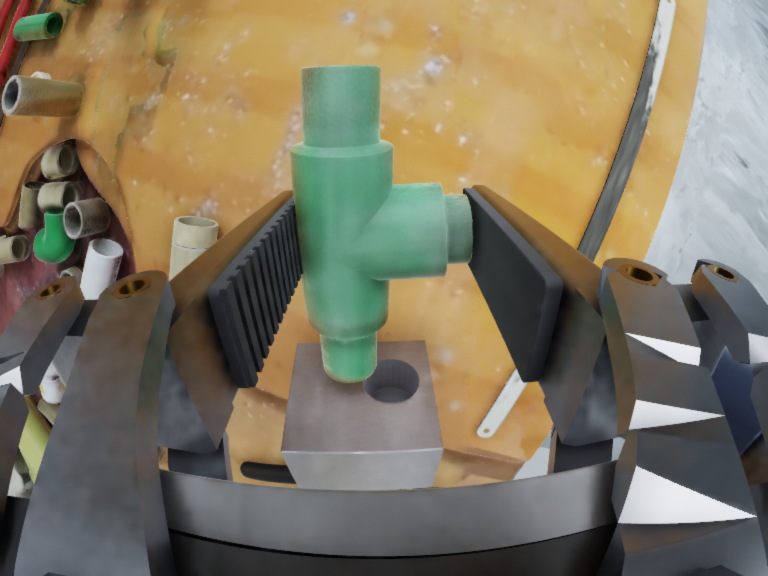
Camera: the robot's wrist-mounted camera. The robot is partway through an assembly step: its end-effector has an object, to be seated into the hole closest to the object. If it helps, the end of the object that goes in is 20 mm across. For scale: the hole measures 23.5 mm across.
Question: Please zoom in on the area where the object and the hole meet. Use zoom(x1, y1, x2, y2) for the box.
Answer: zoom(180, 160, 490, 470)
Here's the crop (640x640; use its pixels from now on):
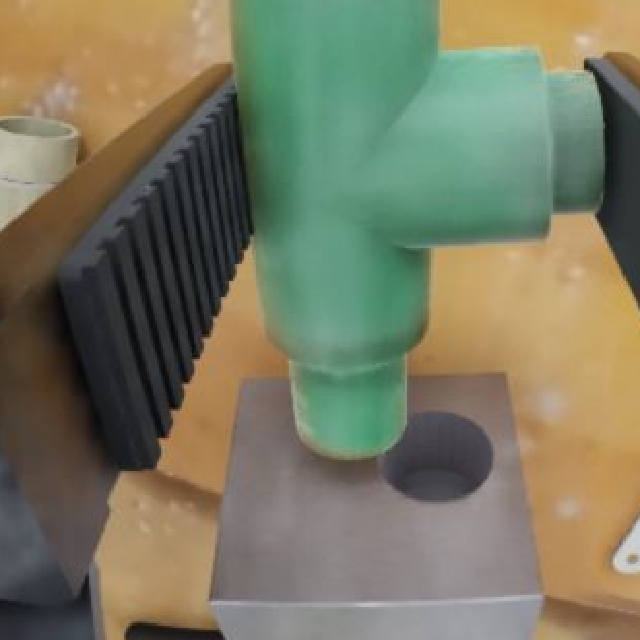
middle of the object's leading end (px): (351, 421)
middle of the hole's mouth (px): (435, 454)
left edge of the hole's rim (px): (376, 456)
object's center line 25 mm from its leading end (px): (343, 312)
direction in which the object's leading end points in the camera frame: [-0.01, 0.83, 0.56]
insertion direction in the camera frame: [-0.01, 0.79, 0.61]
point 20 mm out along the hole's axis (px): (437, 387)
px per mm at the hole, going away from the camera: 3.9
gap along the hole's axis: 16 mm
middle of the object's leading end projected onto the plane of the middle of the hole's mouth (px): (356, 474)
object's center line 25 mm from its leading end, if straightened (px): (342, 319)
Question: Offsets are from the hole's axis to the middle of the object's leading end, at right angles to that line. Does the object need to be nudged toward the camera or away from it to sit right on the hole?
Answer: Away from it
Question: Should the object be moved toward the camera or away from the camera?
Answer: away from the camera
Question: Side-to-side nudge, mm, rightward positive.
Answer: 16 mm
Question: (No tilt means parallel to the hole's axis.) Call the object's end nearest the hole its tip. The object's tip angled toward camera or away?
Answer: toward
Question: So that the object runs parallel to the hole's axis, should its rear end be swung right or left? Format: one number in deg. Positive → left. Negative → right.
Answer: 1
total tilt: 4°
